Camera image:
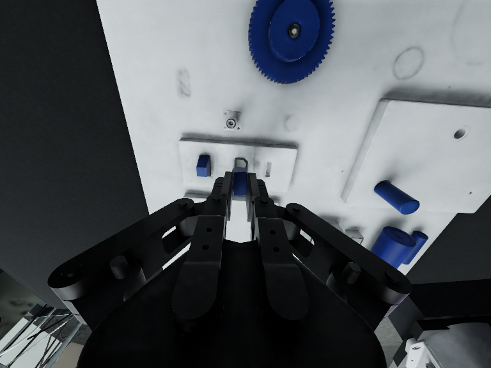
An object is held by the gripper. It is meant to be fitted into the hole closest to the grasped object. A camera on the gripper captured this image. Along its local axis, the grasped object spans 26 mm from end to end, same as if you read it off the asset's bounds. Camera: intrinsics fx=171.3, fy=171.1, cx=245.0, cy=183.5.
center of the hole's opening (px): x=240, y=168
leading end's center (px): x=240, y=175
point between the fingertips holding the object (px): x=239, y=186
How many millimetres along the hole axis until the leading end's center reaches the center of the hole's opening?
Hard to tell at this size: about 7 to 26 mm. A closer look would help.
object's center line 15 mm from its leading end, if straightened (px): x=240, y=182
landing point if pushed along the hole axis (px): x=241, y=170
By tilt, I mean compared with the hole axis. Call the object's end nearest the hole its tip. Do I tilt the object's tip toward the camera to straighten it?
Yes.
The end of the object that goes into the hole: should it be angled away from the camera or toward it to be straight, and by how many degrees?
Toward the camera, 9°
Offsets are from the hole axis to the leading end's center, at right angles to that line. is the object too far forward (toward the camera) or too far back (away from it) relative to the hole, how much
too far back, 2.3 mm
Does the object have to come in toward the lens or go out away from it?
in
